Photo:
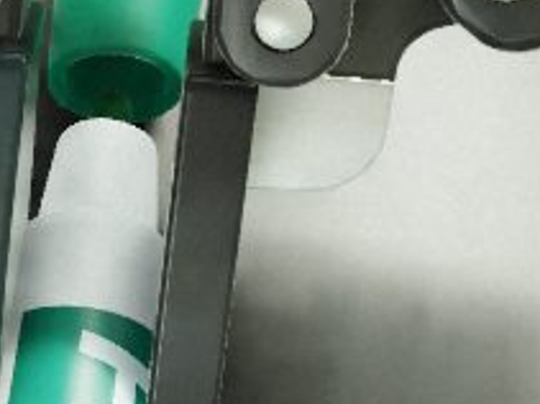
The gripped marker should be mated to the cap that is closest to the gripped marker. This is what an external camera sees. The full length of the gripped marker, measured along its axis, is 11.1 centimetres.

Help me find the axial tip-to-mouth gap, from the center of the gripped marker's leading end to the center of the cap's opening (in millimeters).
2.4 mm
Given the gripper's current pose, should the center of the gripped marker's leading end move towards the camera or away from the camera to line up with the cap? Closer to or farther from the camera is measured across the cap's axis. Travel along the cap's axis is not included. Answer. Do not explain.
away
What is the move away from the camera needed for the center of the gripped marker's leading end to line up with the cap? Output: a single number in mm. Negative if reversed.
1.5
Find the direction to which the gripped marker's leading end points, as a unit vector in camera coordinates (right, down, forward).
[0.08, -0.75, 0.66]
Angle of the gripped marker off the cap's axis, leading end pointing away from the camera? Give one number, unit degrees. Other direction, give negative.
5
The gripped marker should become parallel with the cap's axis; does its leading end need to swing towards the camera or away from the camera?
towards
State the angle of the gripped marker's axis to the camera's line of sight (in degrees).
52°
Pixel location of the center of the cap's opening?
(114, 87)
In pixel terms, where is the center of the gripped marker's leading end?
(114, 97)
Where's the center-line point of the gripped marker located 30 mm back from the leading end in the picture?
(84, 329)
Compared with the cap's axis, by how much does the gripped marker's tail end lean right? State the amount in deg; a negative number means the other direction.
0
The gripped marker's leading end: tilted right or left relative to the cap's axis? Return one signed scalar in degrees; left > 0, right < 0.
0
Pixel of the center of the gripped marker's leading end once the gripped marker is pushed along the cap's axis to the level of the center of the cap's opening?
(116, 80)
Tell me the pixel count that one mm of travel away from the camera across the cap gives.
4.8
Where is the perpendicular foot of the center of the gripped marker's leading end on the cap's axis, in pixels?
(112, 104)
